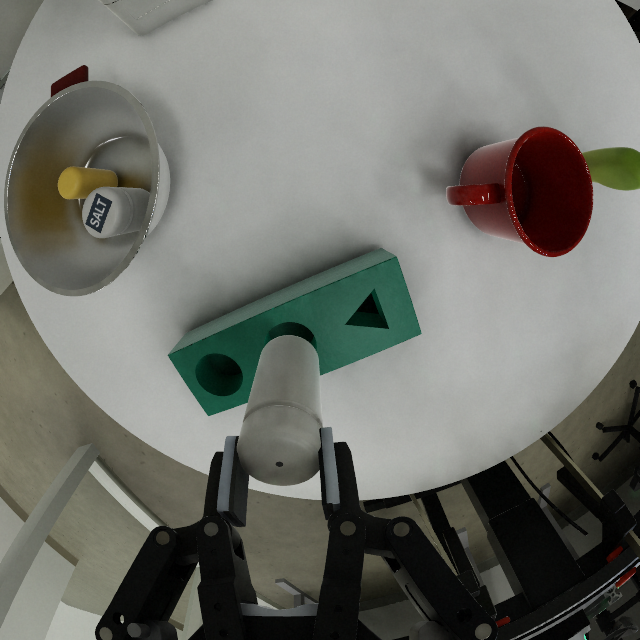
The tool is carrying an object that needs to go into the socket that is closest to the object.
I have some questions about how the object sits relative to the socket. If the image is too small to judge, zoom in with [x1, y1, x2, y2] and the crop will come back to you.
[160, 220, 410, 470]
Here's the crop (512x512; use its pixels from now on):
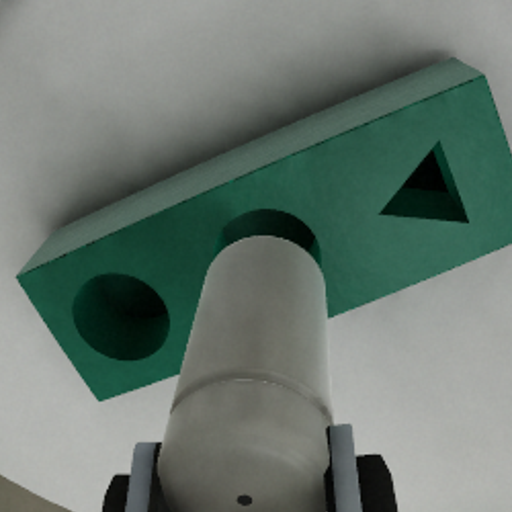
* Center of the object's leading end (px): [265, 286]
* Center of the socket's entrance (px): [266, 259]
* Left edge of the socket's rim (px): [212, 255]
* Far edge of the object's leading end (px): [261, 334]
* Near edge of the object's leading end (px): [269, 234]
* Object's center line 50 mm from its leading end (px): [255, 388]
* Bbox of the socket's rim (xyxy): [212, 208, 321, 307]
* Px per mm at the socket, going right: 2.8
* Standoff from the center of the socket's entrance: 32.6 mm
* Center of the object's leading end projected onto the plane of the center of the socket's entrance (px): [268, 244]
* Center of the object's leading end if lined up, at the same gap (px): [263, 304]

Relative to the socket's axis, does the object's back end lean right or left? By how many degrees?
Left, 1°

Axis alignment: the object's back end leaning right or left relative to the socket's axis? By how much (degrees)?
Left, 1°

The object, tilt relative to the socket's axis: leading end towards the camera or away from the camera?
Towards

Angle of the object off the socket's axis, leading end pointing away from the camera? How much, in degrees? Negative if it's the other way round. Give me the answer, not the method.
-2

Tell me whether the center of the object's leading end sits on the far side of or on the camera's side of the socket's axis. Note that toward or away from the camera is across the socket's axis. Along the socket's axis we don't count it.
Camera's side

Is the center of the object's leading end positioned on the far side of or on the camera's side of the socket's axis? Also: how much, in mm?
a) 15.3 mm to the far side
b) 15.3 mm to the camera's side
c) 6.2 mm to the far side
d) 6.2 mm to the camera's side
d
